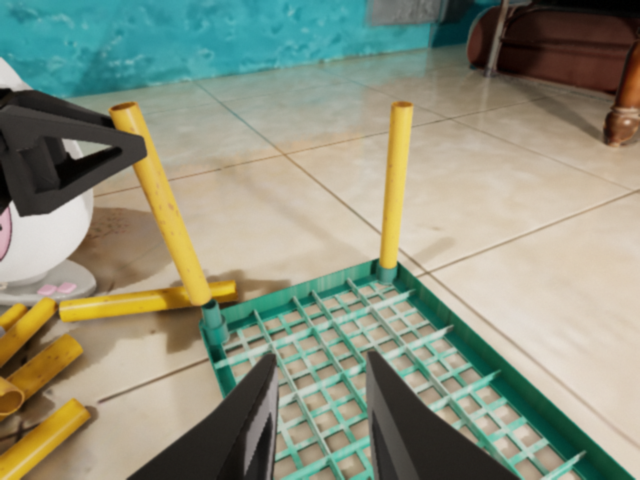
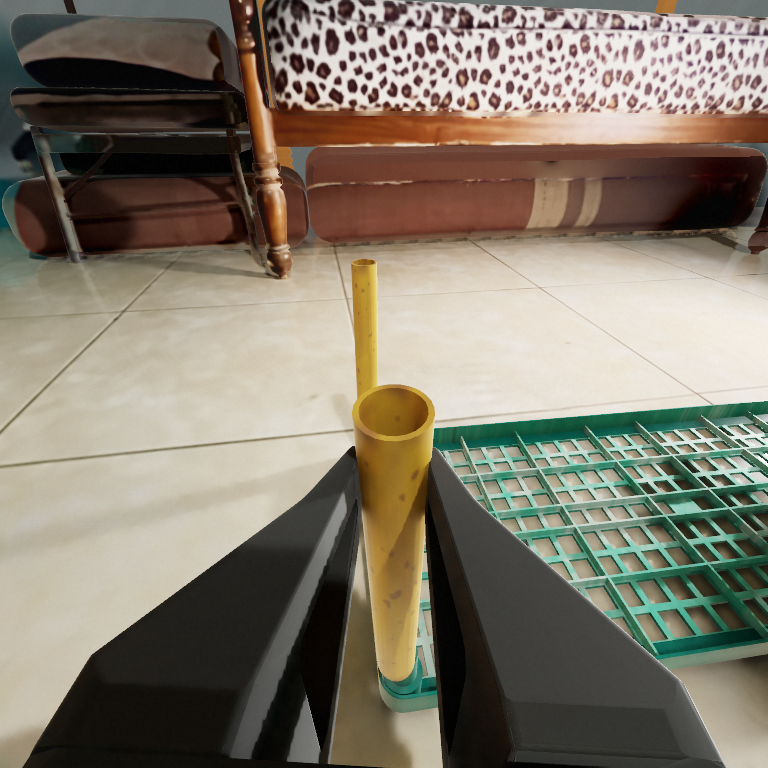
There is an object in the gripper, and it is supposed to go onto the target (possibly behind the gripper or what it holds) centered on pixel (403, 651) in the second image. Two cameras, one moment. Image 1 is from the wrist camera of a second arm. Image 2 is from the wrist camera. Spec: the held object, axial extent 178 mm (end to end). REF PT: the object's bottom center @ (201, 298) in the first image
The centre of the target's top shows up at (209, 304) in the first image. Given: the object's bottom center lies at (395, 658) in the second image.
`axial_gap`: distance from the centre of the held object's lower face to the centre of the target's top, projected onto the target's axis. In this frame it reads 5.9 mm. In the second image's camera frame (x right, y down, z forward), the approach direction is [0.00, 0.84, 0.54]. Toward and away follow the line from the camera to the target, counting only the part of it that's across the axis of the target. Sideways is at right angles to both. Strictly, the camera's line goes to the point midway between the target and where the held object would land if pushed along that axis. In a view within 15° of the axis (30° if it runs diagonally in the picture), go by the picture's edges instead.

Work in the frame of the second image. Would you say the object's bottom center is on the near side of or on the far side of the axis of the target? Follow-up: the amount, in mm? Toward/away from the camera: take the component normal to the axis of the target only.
near side, 6.1 mm

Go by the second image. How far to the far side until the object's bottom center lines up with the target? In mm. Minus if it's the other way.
6.1

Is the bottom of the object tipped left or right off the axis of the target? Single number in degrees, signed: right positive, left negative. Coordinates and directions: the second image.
1

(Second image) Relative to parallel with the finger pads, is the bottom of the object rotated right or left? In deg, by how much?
0 degrees

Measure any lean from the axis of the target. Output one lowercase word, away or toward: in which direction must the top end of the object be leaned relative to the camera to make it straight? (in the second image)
away
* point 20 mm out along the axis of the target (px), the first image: (205, 288)
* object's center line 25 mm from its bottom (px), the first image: (193, 277)
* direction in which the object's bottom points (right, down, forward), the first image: [0.14, 0.81, 0.57]
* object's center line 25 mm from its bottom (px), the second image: (395, 641)
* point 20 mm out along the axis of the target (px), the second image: (404, 633)
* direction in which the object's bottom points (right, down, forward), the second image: [0.02, 0.77, 0.64]
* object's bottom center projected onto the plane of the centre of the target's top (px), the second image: (395, 663)
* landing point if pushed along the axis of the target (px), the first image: (202, 303)
